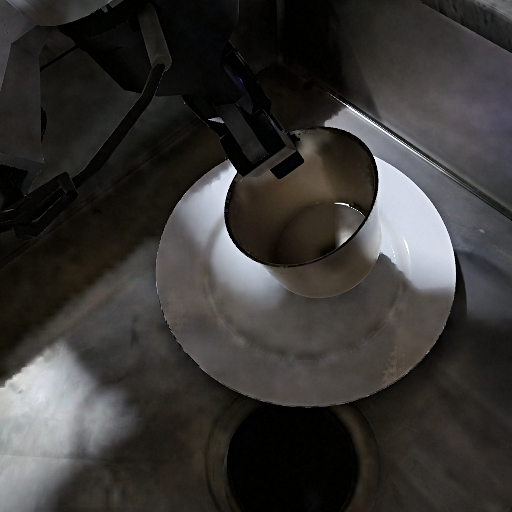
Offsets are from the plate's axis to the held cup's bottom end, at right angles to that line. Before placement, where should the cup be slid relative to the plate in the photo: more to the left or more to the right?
It should be slid more to the left.
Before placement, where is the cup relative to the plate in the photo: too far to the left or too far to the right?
It's too far to the right.
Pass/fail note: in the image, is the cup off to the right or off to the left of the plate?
Off to the right
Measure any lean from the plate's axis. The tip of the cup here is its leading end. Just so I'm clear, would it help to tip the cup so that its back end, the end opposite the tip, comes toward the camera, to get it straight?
No
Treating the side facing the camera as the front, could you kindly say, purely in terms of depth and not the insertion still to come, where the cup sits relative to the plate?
Behind it
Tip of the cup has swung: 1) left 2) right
2
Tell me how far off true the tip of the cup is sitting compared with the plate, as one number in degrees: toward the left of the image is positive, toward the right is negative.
-16°
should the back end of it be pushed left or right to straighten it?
right
